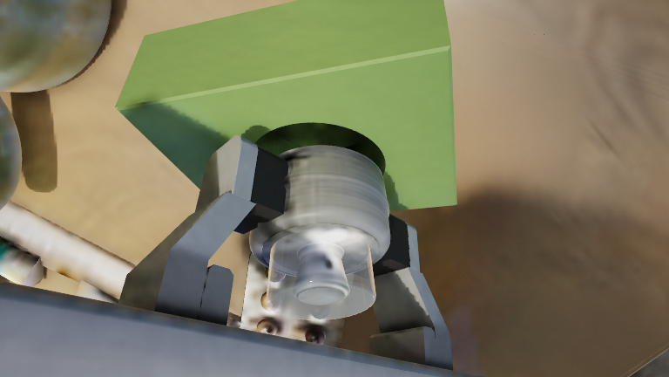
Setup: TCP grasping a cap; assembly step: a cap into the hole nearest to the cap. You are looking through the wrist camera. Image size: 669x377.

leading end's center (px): [319, 185]
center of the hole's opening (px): [317, 167]
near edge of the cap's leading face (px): [322, 143]
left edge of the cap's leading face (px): [255, 185]
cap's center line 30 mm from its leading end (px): [322, 276]
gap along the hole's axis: 4.6 mm
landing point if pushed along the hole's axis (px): [320, 173]
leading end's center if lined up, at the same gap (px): [316, 179]
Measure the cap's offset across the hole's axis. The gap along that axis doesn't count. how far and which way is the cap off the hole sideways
1.0 mm right
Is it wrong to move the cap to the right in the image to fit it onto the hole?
Yes
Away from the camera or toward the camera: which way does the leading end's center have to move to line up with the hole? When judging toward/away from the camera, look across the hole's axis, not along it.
toward
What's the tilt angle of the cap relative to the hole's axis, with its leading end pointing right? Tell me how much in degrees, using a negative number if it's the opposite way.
-4
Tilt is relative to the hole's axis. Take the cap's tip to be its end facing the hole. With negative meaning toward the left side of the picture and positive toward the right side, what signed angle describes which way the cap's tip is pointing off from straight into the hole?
-4°
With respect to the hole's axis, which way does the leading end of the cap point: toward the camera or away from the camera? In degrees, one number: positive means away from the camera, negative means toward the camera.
+4
